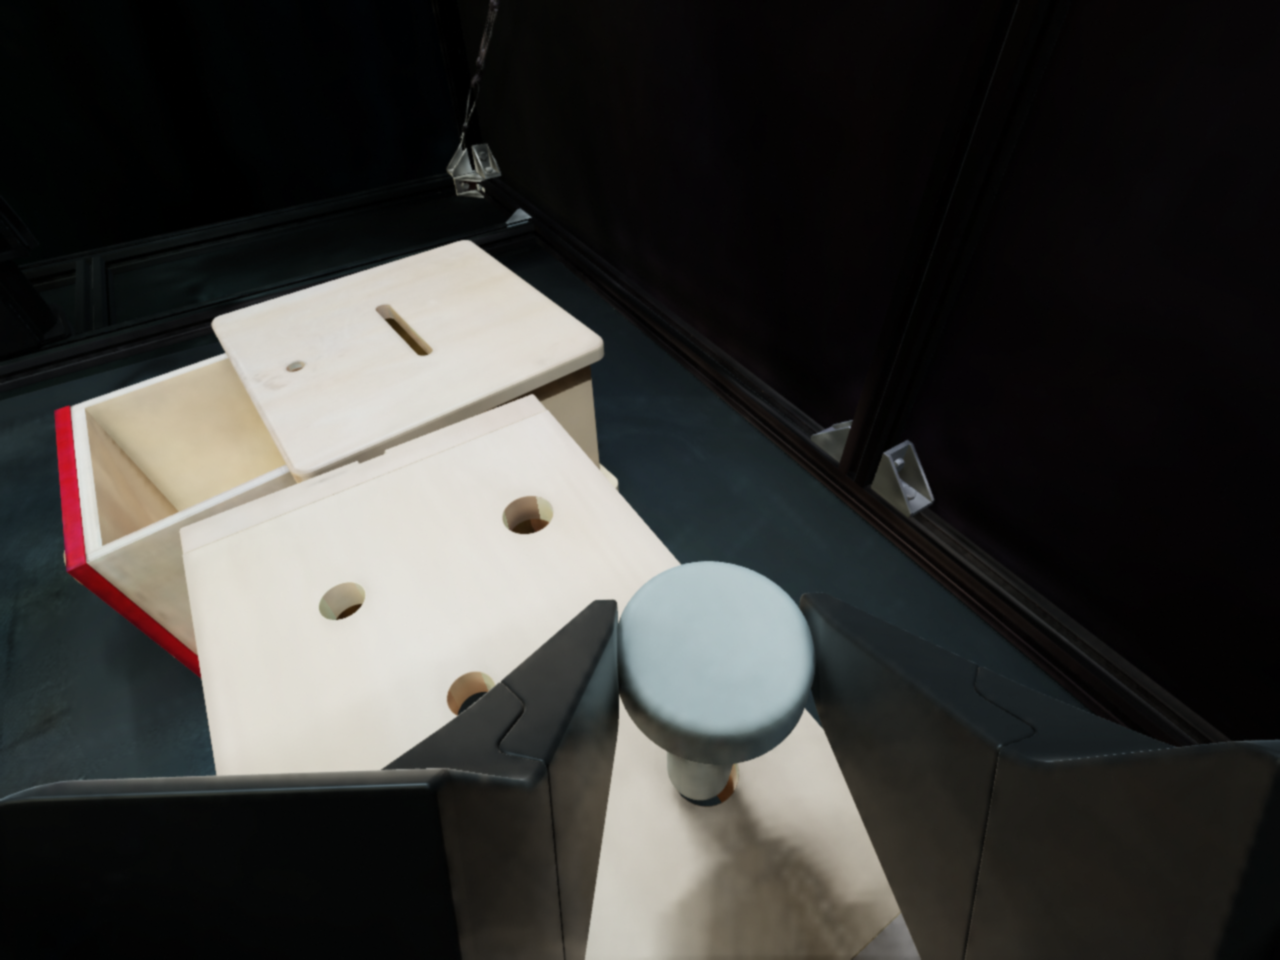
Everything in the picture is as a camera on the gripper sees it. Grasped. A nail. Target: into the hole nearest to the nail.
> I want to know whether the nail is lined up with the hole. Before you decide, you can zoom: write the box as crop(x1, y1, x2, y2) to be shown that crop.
crop(550, 620, 790, 860)
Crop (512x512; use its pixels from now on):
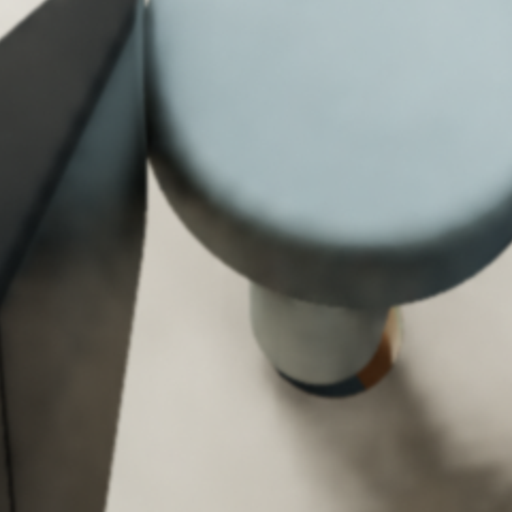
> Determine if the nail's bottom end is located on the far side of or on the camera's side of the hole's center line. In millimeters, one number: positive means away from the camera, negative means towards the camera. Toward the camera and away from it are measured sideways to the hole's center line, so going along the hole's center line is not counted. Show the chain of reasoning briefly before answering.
Bottom at (316, 314), hole at (329, 318)
Gap along the axis ≈ 5.3 mm
Pushed straight in, it lands at (313, 332)
Its miss has a component of 16.6 px towards the camera
Scale that way ≈ 9.51 px/mm
Offset = 16.6 / 9.51 = 1.7 mm
So: -1.7
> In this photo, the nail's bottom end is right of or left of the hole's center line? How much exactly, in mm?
Left, 1.4 mm
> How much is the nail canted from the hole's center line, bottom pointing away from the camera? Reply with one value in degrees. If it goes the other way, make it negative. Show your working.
If it were straight, the nail would be seen about 20° from end-on
It's seen about 21° from end-on
Its top leans 21 - 20 = 1° away from the camera, so its bottom points towards the camera
So: -1
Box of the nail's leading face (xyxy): [249, 247, 383, 386]
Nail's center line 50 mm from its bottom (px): (347, 70)
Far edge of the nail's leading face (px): (327, 249)
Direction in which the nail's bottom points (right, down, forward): [0.02, 0.71, 0.70]
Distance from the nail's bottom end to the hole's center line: 2.3 mm
